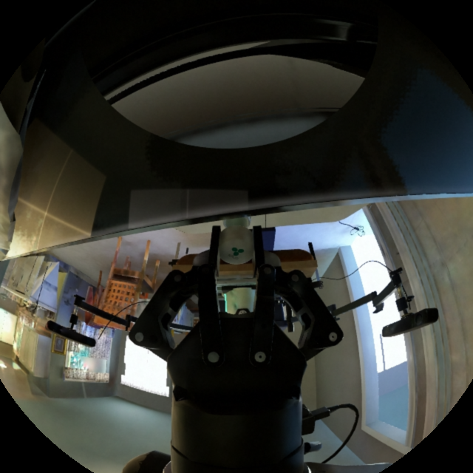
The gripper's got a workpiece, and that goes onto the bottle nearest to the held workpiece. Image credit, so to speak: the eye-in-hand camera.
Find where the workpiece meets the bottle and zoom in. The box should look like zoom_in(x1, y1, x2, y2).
zoom_in(190, 190, 290, 290)
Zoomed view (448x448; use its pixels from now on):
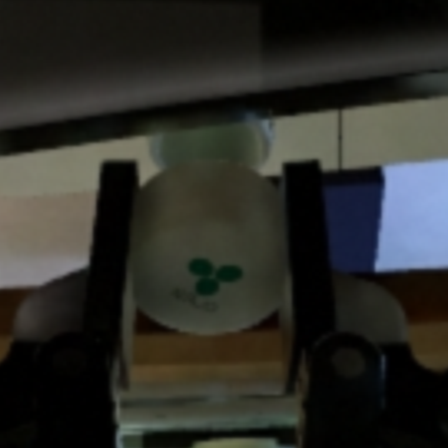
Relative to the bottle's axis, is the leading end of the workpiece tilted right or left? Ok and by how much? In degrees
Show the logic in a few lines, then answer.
Leading end at (208, 216)
10 mm back along its center line: (208, 254)
If it were straight, that would be at (208, 261)
The difference has a component of 0.1 px right
At about 5.47 px/mm, that's 0.1 / 5.47 = 0.0 mm
Its tail end leans asin(0.0 / 10) = 0° that way
=> 0°
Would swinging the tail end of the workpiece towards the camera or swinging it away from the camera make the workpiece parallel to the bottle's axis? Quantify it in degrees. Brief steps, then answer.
If it were straight, the workpiece would be seen about 56° from end-on
It's seen about 43° from end-on
Its tail end leans 56 - 43 = 13° towards the camera, so its leading end points away from the camera
=> 13° away
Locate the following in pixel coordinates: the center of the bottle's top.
(209, 150)
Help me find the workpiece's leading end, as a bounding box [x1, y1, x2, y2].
[129, 155, 286, 271]
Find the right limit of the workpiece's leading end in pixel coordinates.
(286, 216)
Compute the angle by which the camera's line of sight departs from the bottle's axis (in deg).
51
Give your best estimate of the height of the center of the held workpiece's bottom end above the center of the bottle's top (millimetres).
16.4
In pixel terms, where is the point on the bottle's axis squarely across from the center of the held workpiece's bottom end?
(210, 217)
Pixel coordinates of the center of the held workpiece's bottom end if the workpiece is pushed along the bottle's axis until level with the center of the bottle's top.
(207, 149)
